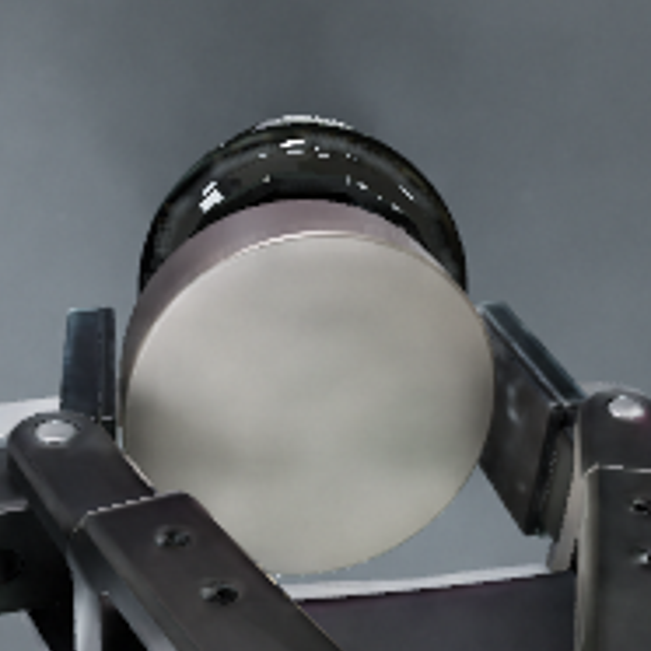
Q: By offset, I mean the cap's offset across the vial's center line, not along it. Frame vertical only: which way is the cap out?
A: Toward the bottom

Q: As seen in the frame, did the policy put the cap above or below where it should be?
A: Below

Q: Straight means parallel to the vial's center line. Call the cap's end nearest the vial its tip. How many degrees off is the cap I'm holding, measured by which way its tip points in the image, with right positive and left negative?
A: -10°

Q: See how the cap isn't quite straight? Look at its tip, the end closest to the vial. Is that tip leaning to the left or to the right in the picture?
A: Left

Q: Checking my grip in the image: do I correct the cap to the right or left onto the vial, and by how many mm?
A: Right, 1.6 mm

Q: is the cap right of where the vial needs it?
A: no

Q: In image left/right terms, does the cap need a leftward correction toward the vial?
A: No

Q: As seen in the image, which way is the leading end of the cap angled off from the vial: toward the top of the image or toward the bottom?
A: top

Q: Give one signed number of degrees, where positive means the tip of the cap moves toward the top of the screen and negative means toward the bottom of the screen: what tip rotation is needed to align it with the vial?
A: -9

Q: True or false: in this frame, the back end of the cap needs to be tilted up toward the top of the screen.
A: True
